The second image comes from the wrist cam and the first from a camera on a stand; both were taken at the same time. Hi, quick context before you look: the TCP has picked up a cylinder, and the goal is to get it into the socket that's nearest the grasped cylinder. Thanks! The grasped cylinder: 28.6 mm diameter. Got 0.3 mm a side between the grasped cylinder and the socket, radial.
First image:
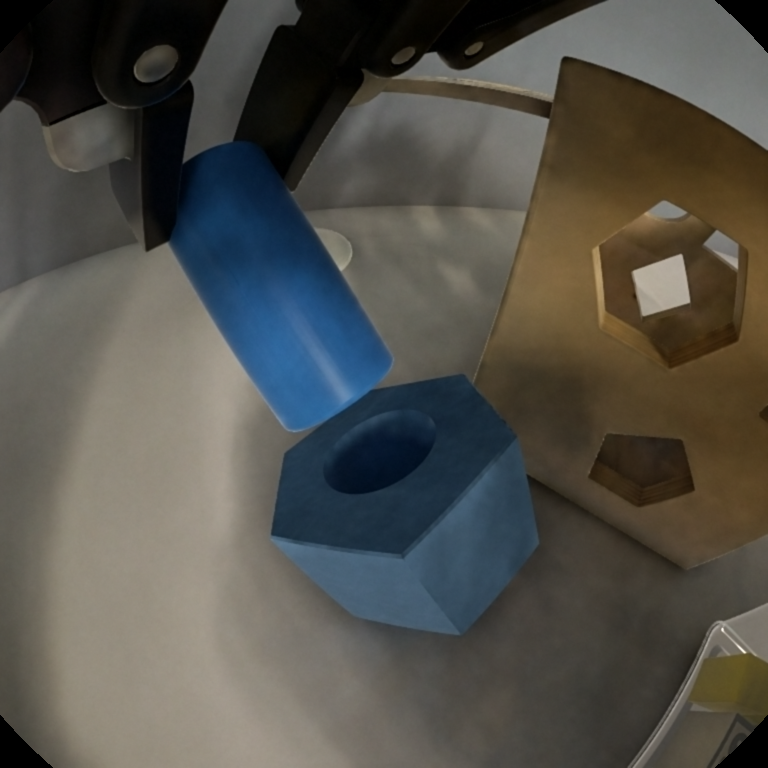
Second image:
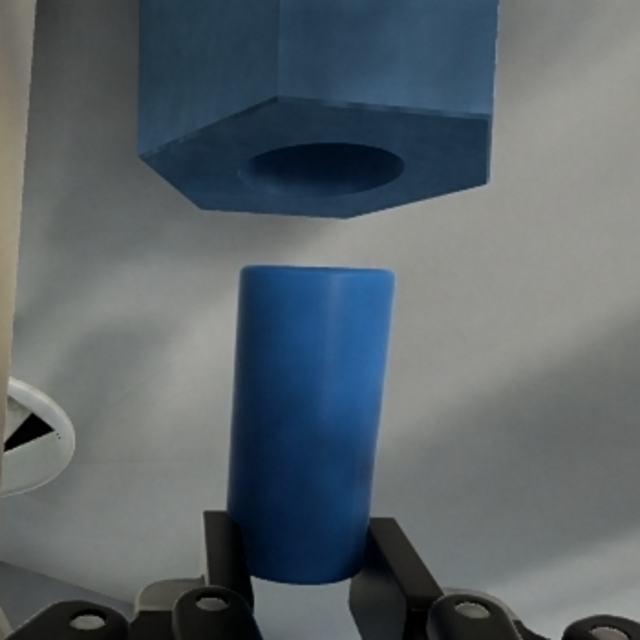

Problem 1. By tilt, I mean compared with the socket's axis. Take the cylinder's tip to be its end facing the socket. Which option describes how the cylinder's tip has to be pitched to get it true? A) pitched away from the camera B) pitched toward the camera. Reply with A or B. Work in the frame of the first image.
A

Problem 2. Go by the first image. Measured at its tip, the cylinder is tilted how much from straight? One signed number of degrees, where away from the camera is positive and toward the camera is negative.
-10.8°

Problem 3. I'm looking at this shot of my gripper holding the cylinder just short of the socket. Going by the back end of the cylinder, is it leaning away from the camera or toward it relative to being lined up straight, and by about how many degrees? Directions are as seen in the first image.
Away from the camera, 10.8°

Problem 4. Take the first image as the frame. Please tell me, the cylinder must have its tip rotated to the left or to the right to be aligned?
To the left.

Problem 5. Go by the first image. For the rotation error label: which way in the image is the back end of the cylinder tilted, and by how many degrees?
Left, 4.9°

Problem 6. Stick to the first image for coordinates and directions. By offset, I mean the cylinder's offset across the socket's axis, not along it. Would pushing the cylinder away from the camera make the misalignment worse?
Yes

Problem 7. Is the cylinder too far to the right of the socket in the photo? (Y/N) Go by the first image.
N
